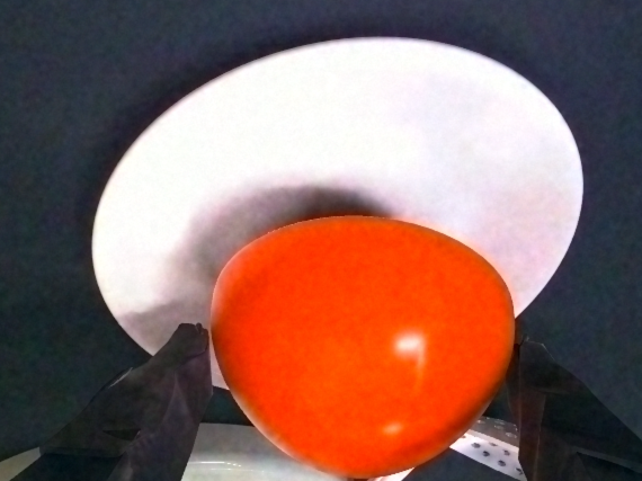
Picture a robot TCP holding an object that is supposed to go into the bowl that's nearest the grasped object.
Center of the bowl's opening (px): (352, 262)
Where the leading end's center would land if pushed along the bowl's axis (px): (350, 275)
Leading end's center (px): (361, 318)

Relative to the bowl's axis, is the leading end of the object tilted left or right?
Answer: Right

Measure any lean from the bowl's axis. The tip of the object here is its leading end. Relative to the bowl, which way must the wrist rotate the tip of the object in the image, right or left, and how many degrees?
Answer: Left, 13.5 degrees
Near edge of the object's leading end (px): (336, 213)
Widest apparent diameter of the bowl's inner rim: 454 px
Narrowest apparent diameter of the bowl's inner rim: 303 px
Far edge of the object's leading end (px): (378, 393)
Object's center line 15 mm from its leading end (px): (357, 390)
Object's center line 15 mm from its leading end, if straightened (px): (377, 388)
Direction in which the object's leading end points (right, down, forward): [0.06, -0.65, 0.75]

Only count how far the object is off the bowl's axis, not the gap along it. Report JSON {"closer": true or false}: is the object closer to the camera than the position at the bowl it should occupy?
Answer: {"closer": false}

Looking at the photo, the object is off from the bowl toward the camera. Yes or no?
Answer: No
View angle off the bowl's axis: 49.3 degrees
